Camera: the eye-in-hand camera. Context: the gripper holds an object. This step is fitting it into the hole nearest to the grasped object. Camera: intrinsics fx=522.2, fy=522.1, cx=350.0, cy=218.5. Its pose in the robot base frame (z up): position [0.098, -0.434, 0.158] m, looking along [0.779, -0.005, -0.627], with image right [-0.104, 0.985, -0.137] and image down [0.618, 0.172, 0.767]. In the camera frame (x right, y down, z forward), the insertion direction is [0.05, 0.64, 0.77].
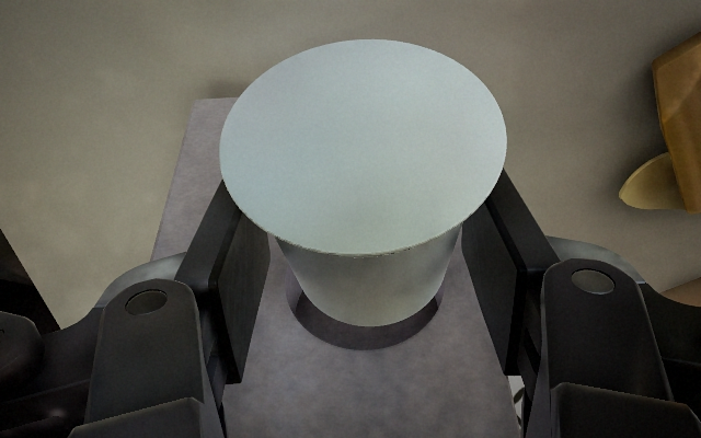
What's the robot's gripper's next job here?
Tilt the object's back end 6° away from the viewer, pivoting on its leading end. Move the object 1.8 mm to the left. Then slide it straight in.

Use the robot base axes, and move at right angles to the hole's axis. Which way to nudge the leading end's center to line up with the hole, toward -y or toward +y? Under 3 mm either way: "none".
none

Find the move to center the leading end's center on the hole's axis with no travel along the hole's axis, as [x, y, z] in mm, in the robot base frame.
[0.3, -1.7, 0.4]

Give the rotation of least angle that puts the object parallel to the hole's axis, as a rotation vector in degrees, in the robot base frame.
[1, -6, 0]
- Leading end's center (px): (370, 255)
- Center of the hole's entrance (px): (364, 276)
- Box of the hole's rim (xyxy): [284, 215, 444, 350]
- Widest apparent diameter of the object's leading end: 152 px
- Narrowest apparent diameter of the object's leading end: 132 px
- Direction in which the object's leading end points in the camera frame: [0.07, 0.56, 0.83]
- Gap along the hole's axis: 8.7 mm
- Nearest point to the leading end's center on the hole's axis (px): (363, 256)
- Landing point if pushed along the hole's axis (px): (371, 275)
